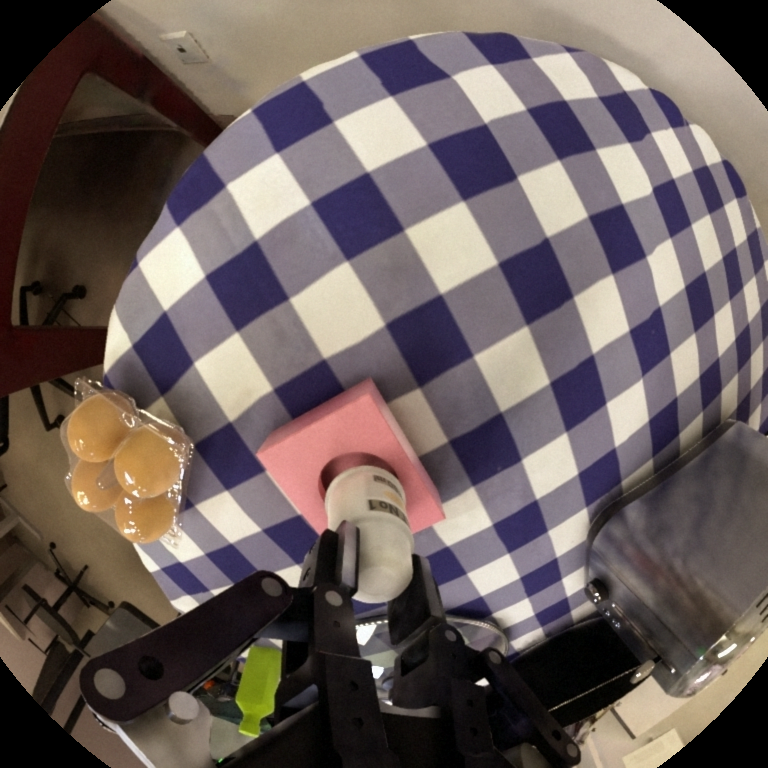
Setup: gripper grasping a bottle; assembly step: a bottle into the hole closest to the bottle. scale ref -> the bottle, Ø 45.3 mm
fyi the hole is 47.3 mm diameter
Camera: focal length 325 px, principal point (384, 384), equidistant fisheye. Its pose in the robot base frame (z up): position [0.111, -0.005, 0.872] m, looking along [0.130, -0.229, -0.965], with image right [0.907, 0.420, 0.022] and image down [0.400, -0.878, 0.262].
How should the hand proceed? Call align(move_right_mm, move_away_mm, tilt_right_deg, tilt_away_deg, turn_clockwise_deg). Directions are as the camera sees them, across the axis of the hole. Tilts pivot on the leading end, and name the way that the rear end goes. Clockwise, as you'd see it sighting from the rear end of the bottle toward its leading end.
align(-4.4, -5.6, -4, 11, 0)

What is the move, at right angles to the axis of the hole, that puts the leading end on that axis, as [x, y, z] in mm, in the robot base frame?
[-6.0, 3.7, 0.0]

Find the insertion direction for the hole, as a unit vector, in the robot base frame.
[0.00, 0.00, -1.00]

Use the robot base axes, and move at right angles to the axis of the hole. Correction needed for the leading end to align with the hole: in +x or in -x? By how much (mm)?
-x, 6.0 mm

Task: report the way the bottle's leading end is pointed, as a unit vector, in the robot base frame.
[-0.01, -0.20, -0.98]
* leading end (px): (365, 502)
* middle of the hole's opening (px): (358, 487)
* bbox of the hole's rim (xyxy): [318, 451, 399, 519]
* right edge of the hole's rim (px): (399, 490)
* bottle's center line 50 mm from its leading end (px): (372, 551)
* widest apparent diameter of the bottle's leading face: 79 px
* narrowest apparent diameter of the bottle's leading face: 70 px
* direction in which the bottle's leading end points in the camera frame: [-0.11, -0.09, 0.99]
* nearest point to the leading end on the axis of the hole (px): (358, 493)
